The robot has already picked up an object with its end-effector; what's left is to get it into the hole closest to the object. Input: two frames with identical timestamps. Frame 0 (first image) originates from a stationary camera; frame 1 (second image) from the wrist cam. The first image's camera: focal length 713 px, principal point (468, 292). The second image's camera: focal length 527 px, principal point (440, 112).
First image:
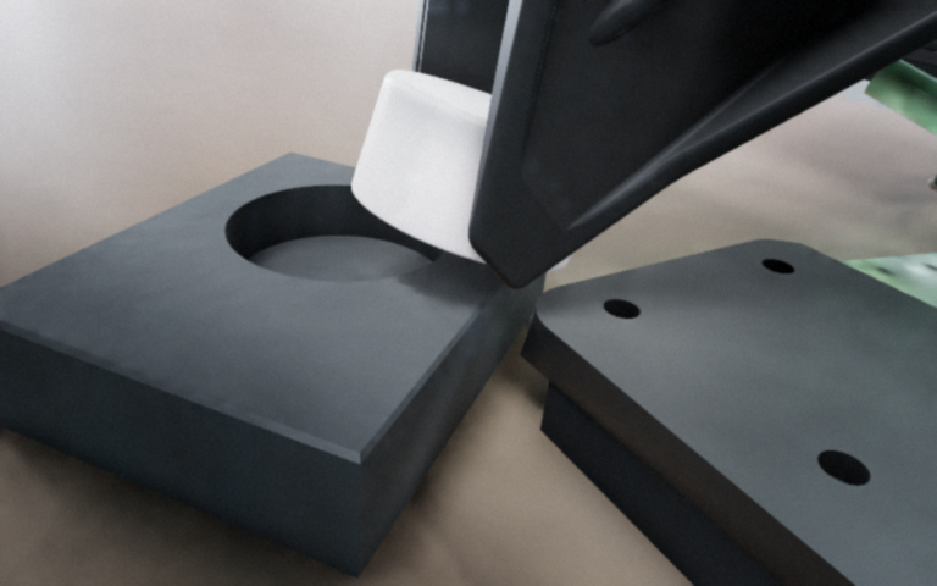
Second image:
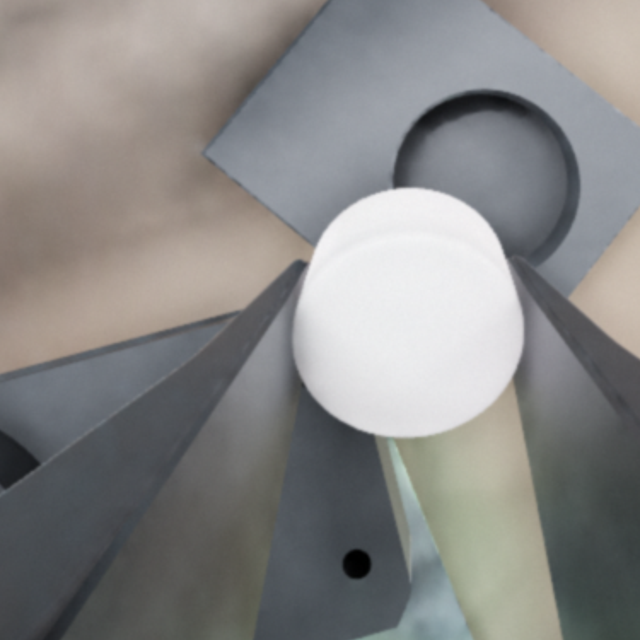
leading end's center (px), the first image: (461, 220)
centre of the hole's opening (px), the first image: (341, 226)
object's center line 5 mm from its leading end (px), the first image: (471, 193)
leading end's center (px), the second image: (409, 279)
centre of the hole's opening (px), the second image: (484, 185)
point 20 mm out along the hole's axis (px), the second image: (493, 194)
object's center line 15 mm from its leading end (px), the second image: (409, 325)
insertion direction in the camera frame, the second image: [0.00, 0.05, 1.00]
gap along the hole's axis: 7.8 mm
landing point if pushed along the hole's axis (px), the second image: (411, 269)
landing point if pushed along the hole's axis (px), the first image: (457, 260)
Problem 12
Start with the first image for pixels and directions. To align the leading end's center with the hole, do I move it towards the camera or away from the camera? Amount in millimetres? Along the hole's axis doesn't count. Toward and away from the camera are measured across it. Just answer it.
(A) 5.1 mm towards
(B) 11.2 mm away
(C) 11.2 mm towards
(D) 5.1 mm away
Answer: B
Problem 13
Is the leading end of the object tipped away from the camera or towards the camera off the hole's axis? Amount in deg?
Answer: towards, 7 degrees
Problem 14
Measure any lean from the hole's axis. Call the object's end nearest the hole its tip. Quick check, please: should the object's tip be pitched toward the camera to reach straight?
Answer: No
